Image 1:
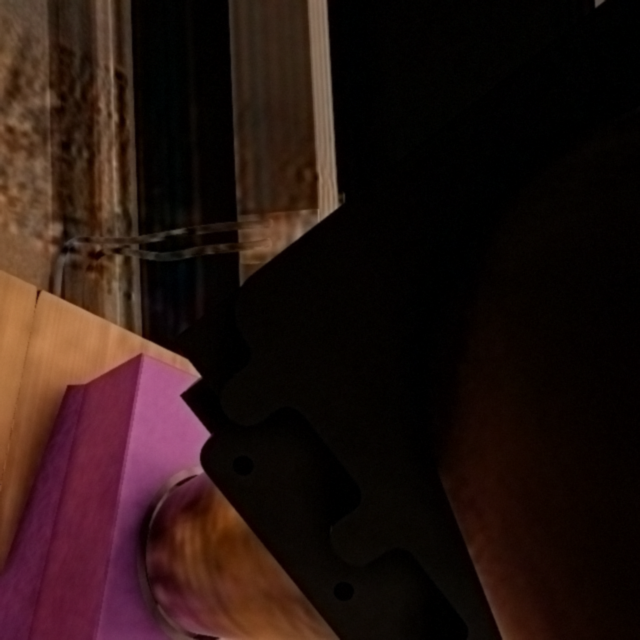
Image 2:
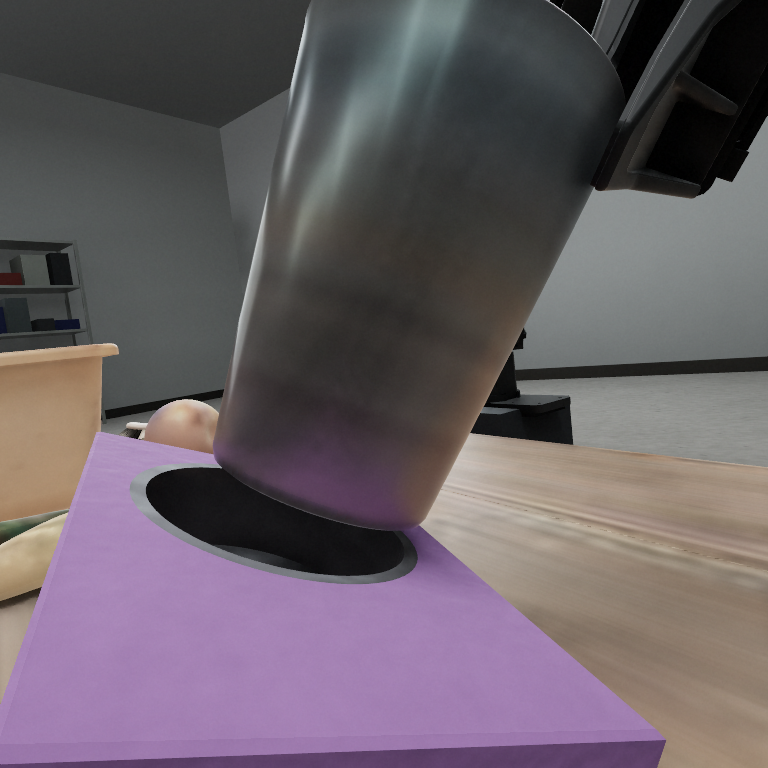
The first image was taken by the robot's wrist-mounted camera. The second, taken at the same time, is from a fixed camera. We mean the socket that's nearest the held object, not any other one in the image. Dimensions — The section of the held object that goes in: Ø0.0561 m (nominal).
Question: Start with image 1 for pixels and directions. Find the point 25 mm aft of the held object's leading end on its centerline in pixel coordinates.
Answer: x=252, y=543

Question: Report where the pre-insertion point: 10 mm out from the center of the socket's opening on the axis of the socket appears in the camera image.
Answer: x=229, y=548

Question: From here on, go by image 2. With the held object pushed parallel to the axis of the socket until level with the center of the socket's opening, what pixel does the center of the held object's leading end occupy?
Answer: x=309, y=514

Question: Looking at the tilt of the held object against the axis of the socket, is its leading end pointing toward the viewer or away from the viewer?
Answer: Toward

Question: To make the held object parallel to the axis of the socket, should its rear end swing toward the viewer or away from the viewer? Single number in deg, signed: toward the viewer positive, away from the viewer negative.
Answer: +2.0

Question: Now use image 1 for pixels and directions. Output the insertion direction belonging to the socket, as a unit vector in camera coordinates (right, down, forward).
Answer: [-0.76, 0.36, 0.54]

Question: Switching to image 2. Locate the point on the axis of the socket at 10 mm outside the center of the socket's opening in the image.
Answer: x=294, y=470

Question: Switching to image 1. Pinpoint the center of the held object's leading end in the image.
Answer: x=206, y=553

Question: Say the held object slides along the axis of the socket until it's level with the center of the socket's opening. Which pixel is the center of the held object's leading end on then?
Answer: x=194, y=555

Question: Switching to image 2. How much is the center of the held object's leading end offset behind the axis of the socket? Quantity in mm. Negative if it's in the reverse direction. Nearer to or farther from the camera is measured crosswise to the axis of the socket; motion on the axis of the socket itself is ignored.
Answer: +4.6

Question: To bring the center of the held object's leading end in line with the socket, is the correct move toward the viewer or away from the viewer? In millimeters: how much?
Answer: Toward, 4.6 mm

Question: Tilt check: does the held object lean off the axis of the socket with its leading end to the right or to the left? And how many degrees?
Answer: Left, 2.4°

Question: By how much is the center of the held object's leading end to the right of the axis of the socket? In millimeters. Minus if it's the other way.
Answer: +6.2

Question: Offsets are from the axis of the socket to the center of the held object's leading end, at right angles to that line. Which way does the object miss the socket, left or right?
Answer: right

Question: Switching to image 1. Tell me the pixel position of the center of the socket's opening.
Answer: x=211, y=552

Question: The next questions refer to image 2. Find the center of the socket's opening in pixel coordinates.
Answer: x=281, y=512

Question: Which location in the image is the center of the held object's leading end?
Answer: x=317, y=488
